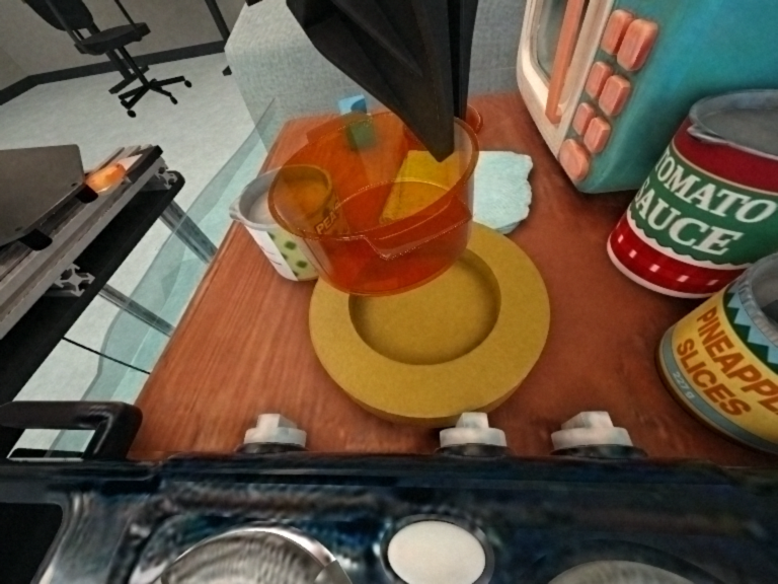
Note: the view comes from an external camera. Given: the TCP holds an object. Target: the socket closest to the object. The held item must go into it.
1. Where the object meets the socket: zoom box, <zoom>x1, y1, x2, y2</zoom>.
<zoom>280, 120, 590, 430</zoom>
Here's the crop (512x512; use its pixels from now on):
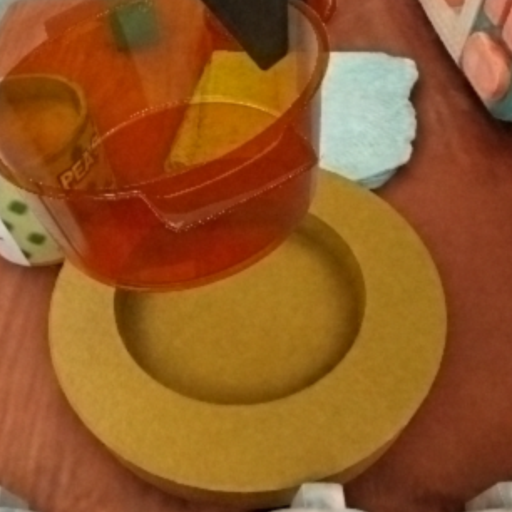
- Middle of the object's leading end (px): (179, 182)
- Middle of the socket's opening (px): (234, 285)
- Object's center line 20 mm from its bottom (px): (162, 128)
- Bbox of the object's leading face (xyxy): [53, 100, 318, 293]
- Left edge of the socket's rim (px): (113, 303)
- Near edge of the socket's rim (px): (255, 404)
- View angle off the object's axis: 50°
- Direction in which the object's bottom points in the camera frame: [0.23, 0.58, 0.78]
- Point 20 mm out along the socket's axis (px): (231, 250)
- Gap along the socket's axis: 38.6 mm
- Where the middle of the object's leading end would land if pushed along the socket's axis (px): (194, 259)
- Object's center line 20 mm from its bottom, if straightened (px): (168, 128)

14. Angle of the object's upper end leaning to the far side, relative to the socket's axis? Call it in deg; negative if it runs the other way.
2

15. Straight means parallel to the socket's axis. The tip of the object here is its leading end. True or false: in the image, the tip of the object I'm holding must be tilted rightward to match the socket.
False

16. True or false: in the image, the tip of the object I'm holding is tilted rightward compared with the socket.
True

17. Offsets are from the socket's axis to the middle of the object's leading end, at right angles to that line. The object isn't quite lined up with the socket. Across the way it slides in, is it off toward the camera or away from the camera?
away

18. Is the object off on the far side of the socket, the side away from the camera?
Yes
